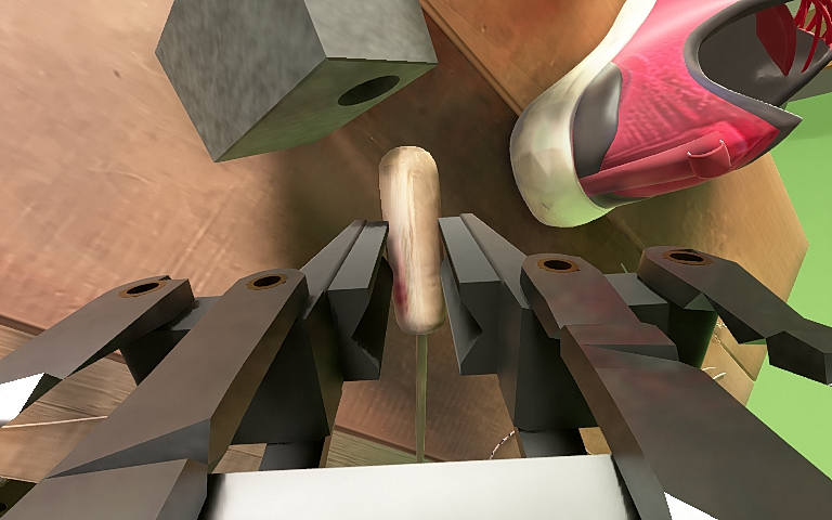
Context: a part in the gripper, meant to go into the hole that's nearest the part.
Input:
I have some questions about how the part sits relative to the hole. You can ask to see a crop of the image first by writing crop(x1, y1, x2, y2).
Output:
crop(220, 0, 590, 370)
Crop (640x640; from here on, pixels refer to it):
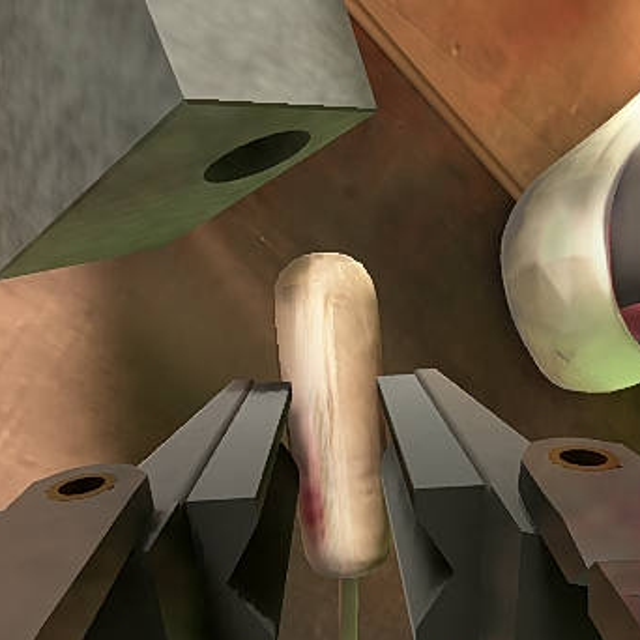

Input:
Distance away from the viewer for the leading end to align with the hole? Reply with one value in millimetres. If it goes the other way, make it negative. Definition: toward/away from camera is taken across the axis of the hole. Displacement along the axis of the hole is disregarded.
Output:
+9.5

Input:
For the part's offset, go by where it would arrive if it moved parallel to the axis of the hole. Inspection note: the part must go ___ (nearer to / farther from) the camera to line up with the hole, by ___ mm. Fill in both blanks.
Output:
Farther from, 9.5 mm

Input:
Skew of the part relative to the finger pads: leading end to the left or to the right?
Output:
Left

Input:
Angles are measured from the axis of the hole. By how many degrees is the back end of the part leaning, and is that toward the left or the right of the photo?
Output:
15°, toward the left.

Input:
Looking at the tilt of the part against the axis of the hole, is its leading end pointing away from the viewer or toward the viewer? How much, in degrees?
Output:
Away, 4°

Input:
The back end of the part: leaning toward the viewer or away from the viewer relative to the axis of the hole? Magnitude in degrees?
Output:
Toward, 4°

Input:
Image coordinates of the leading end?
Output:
[319, 255]

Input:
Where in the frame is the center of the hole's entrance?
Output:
[257, 158]

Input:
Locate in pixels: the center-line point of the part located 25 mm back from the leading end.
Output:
[331, 377]

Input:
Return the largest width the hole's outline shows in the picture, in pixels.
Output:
115 px

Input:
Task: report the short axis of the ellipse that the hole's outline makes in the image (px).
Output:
32 px

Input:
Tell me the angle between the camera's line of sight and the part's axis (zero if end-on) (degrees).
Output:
82°

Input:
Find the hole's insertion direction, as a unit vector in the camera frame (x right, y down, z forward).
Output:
[-0.35, -0.90, -0.27]

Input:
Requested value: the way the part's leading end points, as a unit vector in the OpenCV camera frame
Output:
[-0.09, -0.97, -0.21]

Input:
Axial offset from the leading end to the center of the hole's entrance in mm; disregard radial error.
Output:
23.2 mm

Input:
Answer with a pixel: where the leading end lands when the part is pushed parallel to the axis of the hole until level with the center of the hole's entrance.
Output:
[276, 135]
